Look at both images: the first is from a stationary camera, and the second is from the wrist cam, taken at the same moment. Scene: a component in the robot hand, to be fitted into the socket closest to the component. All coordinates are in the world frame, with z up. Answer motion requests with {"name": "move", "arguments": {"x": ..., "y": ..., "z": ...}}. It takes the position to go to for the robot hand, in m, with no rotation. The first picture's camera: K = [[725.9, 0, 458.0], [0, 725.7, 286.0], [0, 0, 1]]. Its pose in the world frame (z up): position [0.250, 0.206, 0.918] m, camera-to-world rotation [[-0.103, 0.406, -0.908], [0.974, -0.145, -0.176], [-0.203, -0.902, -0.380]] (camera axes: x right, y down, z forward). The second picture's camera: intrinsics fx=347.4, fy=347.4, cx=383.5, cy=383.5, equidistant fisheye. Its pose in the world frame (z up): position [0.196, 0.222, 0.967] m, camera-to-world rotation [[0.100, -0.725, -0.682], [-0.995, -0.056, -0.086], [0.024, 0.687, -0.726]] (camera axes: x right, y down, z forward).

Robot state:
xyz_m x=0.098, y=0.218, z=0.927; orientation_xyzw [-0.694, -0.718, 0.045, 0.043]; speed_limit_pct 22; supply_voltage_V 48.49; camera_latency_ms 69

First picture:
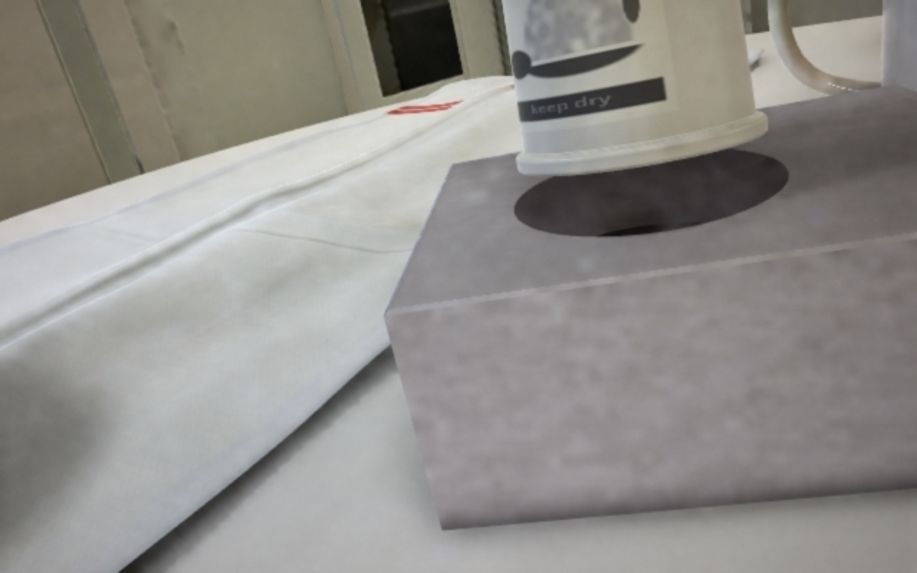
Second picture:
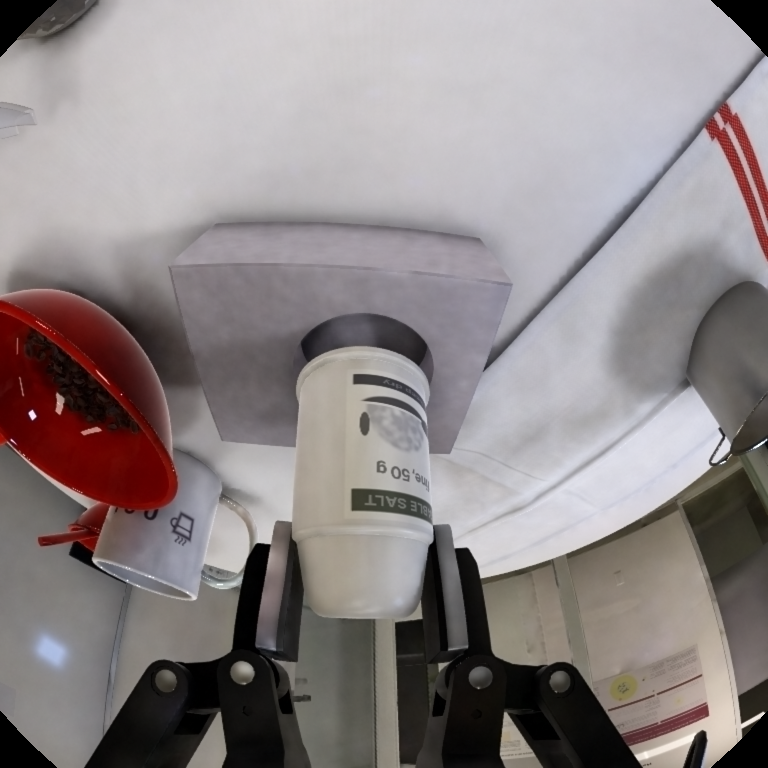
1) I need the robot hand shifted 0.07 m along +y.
{"name": "move", "arguments": {"x": 0.098, "y": 0.288, "z": 0.927}}

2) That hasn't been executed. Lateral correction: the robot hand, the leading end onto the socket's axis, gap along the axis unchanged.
{"name": "move", "arguments": {"x": 0.101, "y": 0.218, "z": 0.927}}
